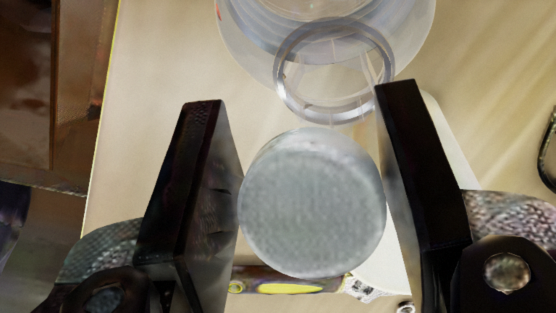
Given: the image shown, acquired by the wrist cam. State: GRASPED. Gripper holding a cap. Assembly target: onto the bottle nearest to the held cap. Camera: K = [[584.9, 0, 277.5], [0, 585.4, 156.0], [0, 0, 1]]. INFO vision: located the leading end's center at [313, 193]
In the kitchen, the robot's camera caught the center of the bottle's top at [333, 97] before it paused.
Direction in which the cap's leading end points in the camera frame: [0.07, -0.37, 0.93]
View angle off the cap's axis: 25 deg
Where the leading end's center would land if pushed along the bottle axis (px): [307, 92]

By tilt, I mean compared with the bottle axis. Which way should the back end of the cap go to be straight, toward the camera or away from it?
Away from the camera, by 22°.

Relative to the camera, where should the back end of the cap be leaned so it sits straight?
Away from the camera

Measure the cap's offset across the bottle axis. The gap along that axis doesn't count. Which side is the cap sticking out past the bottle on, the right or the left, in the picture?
left

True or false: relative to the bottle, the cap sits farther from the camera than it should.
False

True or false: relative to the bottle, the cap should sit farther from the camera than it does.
True
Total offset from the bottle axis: 5.9 mm
